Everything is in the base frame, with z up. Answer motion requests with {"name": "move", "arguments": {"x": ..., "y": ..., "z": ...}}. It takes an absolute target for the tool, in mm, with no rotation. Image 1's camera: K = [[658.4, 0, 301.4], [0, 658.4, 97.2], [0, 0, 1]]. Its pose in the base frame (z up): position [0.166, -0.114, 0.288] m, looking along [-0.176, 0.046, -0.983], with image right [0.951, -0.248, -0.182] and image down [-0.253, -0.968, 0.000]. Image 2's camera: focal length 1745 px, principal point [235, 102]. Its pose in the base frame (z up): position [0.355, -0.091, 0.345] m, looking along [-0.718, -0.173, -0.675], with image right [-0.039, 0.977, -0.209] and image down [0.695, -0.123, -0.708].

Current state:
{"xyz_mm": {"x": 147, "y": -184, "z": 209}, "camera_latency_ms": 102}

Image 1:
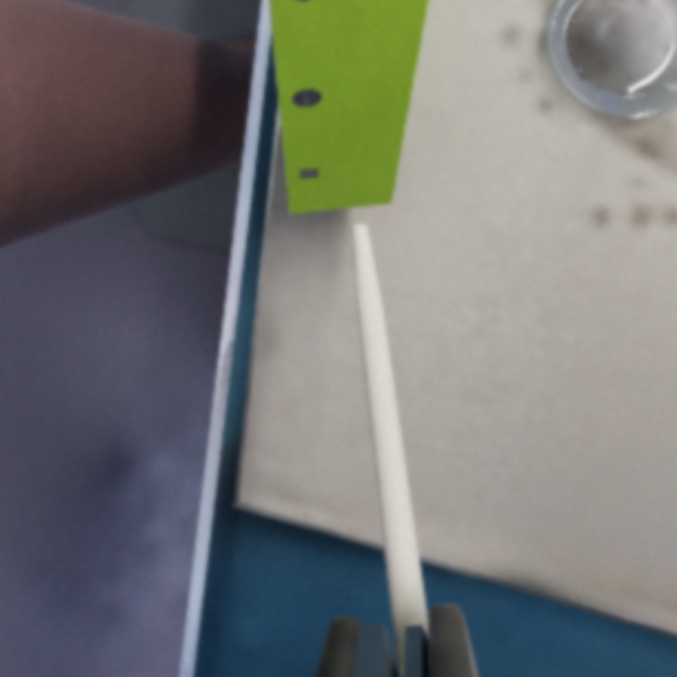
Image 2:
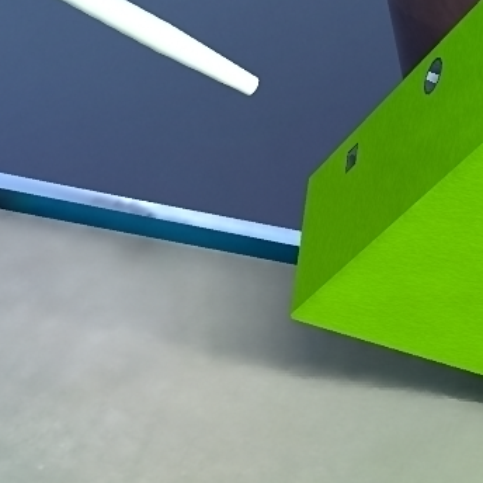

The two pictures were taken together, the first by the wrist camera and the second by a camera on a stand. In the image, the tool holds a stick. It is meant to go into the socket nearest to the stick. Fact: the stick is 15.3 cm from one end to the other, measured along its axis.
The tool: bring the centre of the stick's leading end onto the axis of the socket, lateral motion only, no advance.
{"name": "move", "arguments": {"x": 142, "y": -178, "z": 218}}
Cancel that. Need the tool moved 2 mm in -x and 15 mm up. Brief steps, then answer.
Now at {"x": 147, "y": -184, "z": 209}
Move by {"x": -2, "y": 0, "z": 15}
x: 147 - 2 = 145
y: -184 + 0 = -184
z: 209 + 15 = 224
Answer: {"name": "move", "arguments": {"x": 145, "y": -184, "z": 224}}
